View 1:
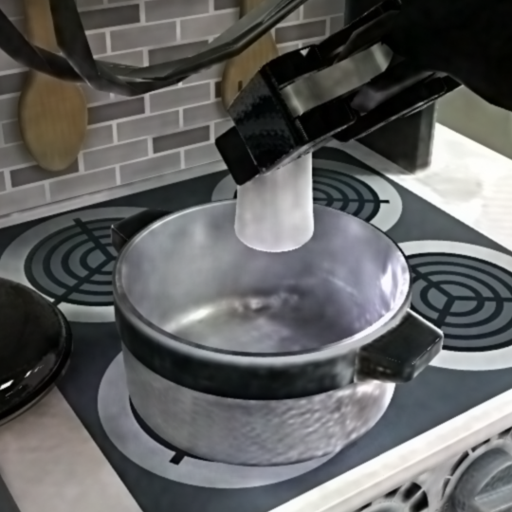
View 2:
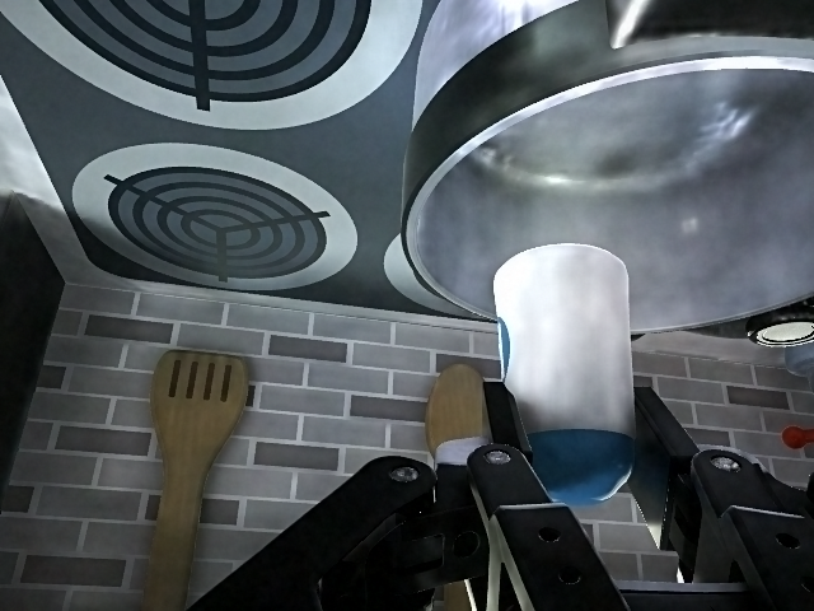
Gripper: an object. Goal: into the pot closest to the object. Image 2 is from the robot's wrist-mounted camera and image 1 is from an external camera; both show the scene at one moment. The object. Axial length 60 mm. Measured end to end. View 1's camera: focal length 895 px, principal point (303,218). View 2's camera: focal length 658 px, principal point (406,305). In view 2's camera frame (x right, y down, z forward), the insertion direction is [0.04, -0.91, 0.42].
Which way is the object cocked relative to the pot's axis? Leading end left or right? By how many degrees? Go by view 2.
0°
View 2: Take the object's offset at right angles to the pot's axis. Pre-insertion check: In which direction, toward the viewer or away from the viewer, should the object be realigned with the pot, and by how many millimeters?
Toward the viewer, 6.7 mm
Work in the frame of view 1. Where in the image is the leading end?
(274,234)
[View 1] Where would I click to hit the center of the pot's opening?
(263,265)
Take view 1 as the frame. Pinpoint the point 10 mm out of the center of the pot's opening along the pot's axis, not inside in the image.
(263,244)
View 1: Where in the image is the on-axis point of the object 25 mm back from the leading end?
(274,183)
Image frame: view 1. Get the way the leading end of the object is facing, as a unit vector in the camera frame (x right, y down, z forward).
[-0.03, 0.87, 0.49]
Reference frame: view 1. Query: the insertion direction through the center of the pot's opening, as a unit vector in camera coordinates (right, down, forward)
[-0.04, 0.87, 0.49]
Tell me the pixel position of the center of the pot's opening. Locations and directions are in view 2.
(650,243)
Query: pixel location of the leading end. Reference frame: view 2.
(558,271)
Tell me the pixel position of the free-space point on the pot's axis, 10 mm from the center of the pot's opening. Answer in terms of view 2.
(654,279)
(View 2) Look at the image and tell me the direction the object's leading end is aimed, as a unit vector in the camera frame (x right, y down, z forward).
[0.03, -0.91, 0.41]
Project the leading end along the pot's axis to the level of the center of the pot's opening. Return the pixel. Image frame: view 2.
(558,266)
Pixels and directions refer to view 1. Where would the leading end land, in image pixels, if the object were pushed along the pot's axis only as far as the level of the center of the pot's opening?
(274,236)
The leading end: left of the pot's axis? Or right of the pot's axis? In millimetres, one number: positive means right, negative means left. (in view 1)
+4.2
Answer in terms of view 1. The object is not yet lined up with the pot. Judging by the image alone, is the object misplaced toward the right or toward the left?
Toward the right
